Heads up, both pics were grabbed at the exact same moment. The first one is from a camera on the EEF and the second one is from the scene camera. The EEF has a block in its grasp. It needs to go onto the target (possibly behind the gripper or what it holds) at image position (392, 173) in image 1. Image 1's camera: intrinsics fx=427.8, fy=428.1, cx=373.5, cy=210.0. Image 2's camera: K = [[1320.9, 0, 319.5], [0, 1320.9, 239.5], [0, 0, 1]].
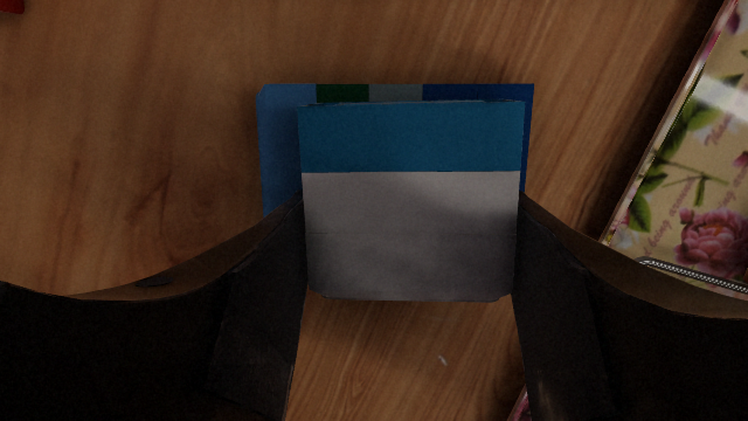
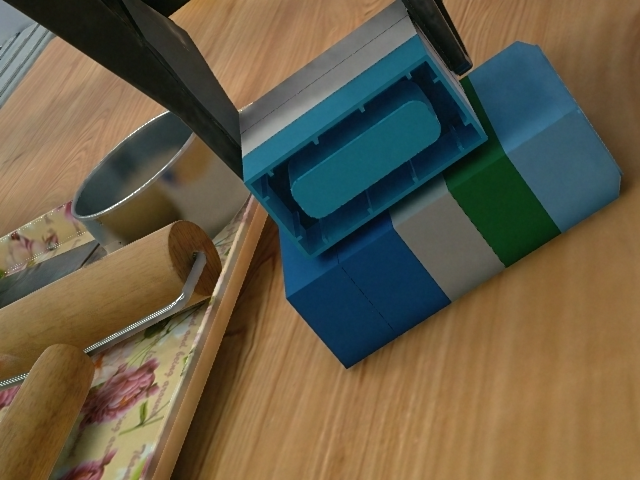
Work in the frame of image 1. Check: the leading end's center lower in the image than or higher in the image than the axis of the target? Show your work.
Leading end at (409, 183), target at (392, 173)
Gap along the axis ≈ 2.7 mm
Pushed straight on, it lands at (409, 182)
Its miss has a component of 9.2 px toward the bottom of the picture
Scale that way ≈ 2.63 px/mm
Offset = 9.2 / 2.63 = 3.5 mm
Final answer: lower
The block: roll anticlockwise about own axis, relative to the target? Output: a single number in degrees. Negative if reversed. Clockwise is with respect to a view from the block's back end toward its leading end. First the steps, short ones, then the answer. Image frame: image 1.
Across its leading end, its midline runs from (323, 184) to (498, 183)
Matched to the target, that would run from (323, 182) to (497, 185)
So it's rolled about 1° anticlockwise
Final answer: 1
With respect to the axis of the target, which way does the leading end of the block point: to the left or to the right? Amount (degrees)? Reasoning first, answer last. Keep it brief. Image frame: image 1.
Leading end at (409, 183)
30 mm back along its center line: (408, 205)
If it were straight, that would be at (408, 203)
The difference has a component of 0.5 px to the right
At about 3.33 px/mm, that's 0.5 / 3.33 = 0.2 mm
Its back end leans asin(0.2 / 30) = 0° that way
Final answer: 0°
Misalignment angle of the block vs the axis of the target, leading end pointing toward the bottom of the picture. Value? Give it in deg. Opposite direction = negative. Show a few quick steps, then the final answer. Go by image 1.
Leading end at (409, 183)
30 mm back along its center line: (408, 205)
If it were straight, that would be at (408, 203)
The difference has a component of 2.2 px toward the bottom of the picture
At about 3.22 px/mm, that's 2.2 / 3.22 = 0.7 mm
Its back end leans asin(0.7 / 30) = 1° that way, so its leading end points toward the top of the picture
Final answer: -1
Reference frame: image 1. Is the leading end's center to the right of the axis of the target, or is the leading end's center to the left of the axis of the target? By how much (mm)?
6.3 mm right
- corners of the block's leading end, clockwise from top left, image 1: (319, 102), (502, 98), (493, 259), (327, 258)
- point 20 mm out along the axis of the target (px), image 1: (389, 183)
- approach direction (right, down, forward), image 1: [0.09, -0.25, 0.96]
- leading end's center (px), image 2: (384, 162)
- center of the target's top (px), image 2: (408, 162)
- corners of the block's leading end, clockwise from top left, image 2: (295, 182), (454, 71), (489, 138), (308, 262)
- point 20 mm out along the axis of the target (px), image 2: (371, 114)
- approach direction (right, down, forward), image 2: [0.58, 0.70, 0.42]
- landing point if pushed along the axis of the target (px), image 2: (389, 168)
